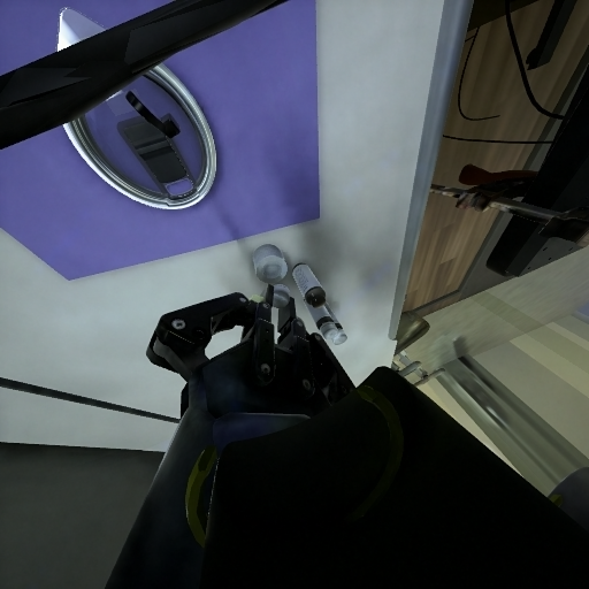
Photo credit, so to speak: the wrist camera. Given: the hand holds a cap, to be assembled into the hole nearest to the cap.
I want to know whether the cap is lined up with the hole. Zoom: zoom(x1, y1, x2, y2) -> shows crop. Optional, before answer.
zoom(210, 240, 330, 360)
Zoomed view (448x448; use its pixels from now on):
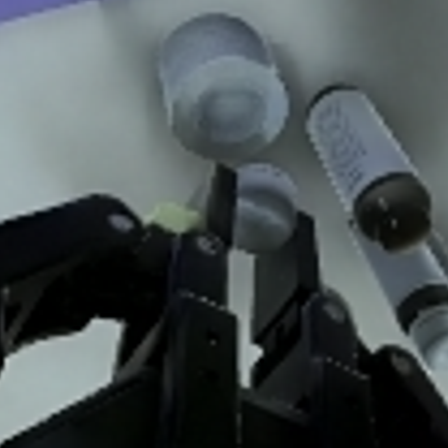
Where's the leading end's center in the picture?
x=259, y=196
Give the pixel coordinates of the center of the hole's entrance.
x=231, y=112
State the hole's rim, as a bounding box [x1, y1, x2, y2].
[193, 80, 267, 143]
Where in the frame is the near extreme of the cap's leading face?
x=248, y=164
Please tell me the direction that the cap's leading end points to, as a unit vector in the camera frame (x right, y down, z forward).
[-0.04, -0.53, 0.85]
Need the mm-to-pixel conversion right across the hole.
3.3
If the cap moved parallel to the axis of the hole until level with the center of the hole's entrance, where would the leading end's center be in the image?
x=238, y=139
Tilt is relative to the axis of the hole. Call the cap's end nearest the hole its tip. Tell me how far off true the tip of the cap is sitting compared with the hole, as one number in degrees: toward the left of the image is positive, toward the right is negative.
-12°
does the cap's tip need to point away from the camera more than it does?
no
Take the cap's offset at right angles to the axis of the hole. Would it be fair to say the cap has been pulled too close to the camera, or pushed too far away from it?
pushed
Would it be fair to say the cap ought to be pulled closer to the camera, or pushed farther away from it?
pulled
